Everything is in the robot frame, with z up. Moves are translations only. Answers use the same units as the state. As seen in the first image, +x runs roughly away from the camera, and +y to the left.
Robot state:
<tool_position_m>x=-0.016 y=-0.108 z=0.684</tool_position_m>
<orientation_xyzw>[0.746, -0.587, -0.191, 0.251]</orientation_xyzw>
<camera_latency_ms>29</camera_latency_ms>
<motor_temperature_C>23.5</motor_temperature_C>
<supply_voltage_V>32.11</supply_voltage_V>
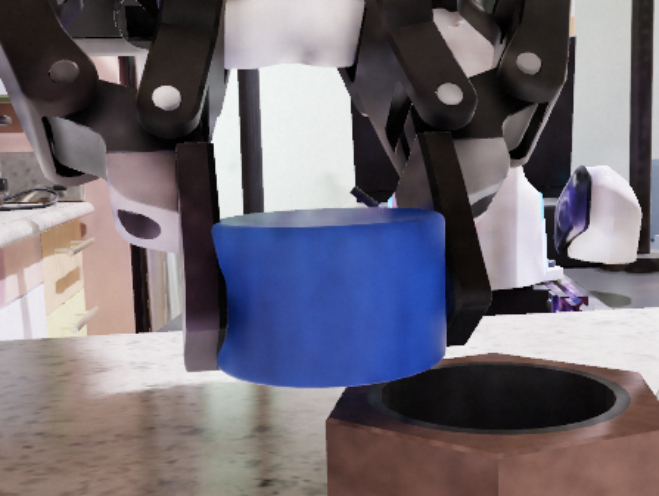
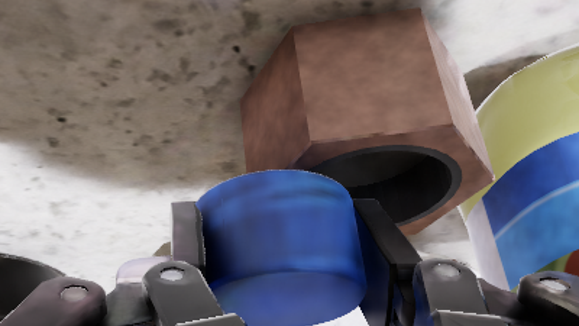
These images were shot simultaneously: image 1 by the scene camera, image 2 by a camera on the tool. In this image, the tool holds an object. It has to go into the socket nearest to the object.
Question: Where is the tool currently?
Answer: x=-0.016 y=-0.108 z=0.684
